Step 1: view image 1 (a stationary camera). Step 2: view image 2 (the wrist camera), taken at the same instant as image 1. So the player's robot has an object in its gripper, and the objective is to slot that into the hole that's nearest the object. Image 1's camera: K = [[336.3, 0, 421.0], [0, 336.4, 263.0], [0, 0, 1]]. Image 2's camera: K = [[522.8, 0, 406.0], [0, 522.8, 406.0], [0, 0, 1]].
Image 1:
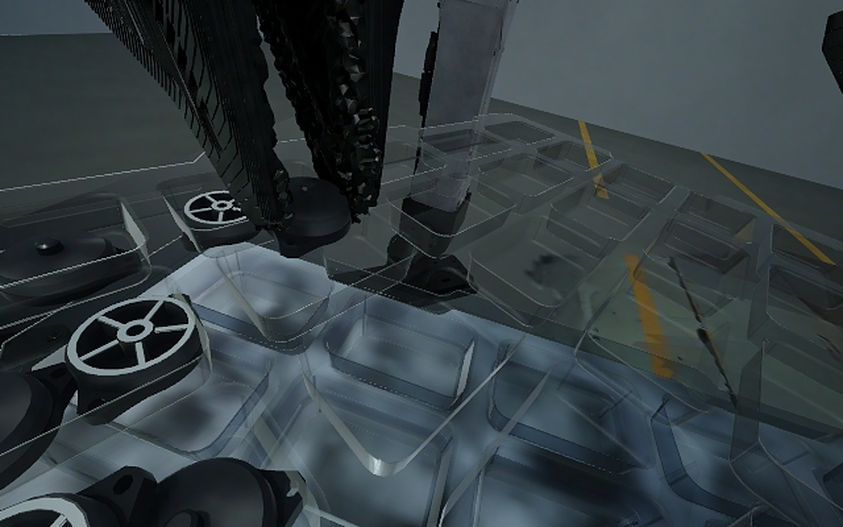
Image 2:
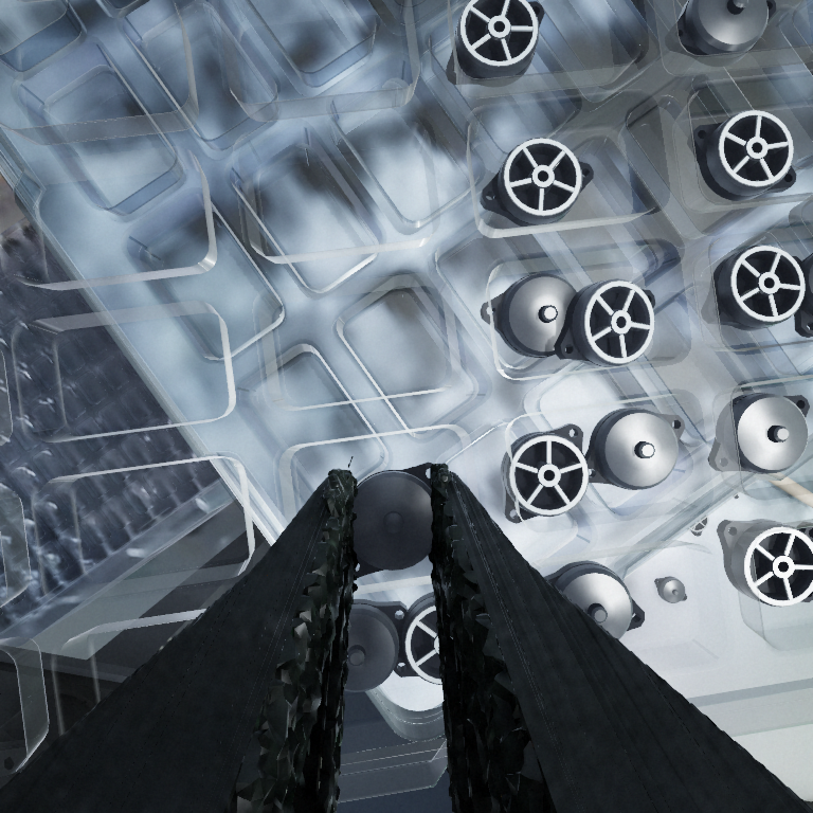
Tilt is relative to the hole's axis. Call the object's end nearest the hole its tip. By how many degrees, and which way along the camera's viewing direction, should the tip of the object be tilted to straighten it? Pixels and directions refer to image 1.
4° toward the camera

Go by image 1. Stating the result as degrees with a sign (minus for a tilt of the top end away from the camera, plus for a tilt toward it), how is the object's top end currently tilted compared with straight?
+4°

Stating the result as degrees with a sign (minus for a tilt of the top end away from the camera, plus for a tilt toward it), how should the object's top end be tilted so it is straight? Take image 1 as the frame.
-4°

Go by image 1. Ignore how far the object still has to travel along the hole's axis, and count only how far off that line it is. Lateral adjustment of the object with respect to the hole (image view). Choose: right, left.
Right

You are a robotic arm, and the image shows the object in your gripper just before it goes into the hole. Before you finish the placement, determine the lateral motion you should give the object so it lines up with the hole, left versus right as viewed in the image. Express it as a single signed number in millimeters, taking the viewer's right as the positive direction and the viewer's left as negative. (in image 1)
+4 mm

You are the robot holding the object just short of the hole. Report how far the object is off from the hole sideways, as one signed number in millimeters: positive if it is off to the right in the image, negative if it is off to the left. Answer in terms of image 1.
-4 mm

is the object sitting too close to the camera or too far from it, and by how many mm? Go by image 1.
too far from the camera, 2 mm

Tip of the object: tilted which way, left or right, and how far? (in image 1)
2° to the left

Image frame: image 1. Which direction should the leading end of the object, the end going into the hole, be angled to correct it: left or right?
right
